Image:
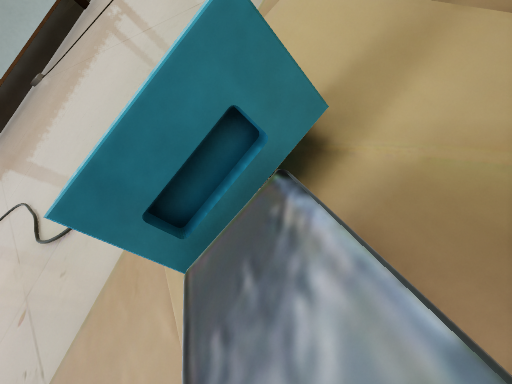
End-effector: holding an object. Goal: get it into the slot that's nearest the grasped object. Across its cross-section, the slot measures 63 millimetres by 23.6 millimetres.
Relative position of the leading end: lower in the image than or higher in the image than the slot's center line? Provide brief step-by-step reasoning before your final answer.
Leading end at (245, 230), slot at (207, 177)
Gap along the axis ≈ 22.5 mm
Pushed straight in, it lands at (229, 205)
Its miss has a component of 32.2 px down in the image
Scale that way ≈ 1.96 px/mm
Offset = 32.2 / 1.96 = 16.4 mm
Answer: lower
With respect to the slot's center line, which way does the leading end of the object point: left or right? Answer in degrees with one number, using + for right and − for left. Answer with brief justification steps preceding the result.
Leading end at (245, 230)
50 mm back along its center line: (289, 347)
If it were straight, that would be at (315, 341)
The difference has a component of 27.7 px left
At about 3.98 px/mm, that's 27.7 / 3.98 = 7.0 mm
Its back end leans asin(7.0 / 50) = 8° that way, so its leading end points right
Answer: +8
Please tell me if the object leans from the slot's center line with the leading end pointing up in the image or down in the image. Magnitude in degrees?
1° down
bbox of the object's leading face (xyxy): [184, 166, 306, 286]
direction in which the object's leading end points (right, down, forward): [-0.24, -0.40, 0.88]
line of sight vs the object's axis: 35°
